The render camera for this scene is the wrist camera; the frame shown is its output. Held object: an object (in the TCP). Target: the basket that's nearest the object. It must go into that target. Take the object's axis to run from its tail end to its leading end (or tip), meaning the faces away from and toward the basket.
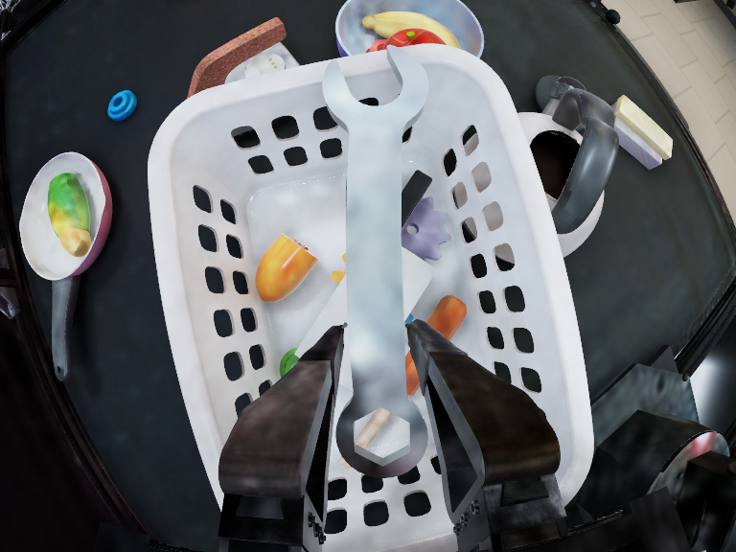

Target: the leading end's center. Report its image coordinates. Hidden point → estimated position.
(384, 253)
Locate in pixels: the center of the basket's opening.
(374, 313)
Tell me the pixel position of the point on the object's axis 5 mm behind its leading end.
(384, 252)
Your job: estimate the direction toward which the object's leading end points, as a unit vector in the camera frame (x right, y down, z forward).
[0.03, 0.02, 1.00]
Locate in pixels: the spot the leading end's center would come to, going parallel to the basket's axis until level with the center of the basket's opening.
(381, 259)
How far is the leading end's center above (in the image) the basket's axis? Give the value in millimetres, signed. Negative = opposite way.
24.5
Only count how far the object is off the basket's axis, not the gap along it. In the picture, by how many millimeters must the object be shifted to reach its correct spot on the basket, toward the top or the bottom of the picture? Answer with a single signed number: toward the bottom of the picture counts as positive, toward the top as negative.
+24.5 mm
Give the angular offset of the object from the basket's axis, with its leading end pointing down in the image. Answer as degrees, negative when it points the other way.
-4
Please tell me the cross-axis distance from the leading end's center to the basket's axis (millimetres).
24.7
